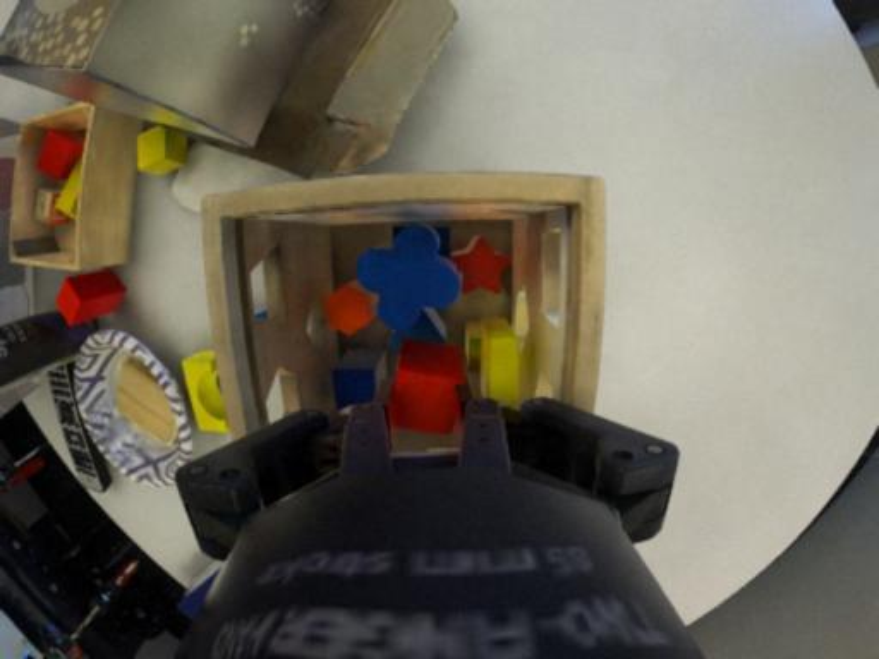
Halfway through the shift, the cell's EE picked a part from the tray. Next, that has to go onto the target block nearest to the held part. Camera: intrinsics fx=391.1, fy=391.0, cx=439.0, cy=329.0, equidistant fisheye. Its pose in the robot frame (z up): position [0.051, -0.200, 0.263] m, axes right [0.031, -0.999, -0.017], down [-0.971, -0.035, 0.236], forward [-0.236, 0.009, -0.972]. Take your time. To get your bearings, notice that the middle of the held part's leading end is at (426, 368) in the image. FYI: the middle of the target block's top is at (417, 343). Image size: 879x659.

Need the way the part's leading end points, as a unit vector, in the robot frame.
[0.11, 0.06, -0.99]
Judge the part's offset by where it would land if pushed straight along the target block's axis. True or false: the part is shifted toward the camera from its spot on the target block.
False
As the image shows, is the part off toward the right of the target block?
Yes
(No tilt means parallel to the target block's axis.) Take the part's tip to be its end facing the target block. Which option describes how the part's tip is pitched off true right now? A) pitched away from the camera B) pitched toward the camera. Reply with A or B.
B
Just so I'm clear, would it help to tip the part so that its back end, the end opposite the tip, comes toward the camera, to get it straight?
Yes
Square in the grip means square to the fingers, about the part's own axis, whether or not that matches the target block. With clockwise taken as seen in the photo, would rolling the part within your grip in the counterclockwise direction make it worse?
No
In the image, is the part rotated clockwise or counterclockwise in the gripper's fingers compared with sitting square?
clockwise
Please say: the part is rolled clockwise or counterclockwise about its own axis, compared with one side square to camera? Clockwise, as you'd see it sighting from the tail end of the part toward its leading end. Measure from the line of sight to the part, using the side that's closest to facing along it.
clockwise
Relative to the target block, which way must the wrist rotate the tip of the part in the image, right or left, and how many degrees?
Right, 5 degrees
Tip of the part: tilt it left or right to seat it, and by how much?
Right by 5°
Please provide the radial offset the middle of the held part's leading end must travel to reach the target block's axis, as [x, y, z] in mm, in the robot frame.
[4.6, 6.8, 0.0]
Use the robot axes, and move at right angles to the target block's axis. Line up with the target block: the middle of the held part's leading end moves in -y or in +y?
+y
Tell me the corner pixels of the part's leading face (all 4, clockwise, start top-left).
(402, 336), (461, 346), (448, 398), (393, 390)
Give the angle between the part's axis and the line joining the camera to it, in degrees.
26 degrees
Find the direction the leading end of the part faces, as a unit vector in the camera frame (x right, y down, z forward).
[-0.04, -0.35, 0.94]
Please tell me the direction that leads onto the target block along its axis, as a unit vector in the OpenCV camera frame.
[0.02, -0.24, 0.97]
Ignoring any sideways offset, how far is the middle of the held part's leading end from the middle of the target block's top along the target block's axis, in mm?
Unclear from this far: probably 22 to 45 mm. A closer look would help.
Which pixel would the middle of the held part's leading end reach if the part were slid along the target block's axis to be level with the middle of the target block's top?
(429, 351)
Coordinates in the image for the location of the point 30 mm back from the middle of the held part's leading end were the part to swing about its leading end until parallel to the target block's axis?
(423, 392)
